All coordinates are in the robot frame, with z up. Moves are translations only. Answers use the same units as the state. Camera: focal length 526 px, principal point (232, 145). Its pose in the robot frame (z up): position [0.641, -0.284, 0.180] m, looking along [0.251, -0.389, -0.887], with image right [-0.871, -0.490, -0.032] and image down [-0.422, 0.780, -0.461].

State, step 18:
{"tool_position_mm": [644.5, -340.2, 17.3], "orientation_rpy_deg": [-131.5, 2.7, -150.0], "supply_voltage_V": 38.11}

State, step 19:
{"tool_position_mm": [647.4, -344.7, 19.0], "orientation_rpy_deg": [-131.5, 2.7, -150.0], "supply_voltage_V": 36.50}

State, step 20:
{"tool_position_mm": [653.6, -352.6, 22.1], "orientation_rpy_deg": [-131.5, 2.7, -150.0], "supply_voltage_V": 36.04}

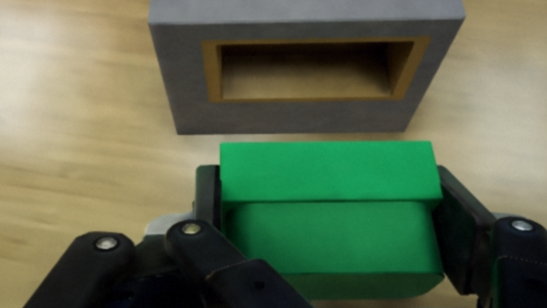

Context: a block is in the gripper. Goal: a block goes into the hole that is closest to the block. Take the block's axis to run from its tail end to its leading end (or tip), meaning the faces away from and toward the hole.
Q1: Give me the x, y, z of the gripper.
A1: [653.6, -352.6, 22.1]

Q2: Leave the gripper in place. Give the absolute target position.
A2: [653.6, -352.6, 22.1]

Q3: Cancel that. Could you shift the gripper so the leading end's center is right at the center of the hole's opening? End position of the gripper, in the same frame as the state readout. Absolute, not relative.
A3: [671.5, -384.3, 22.1]
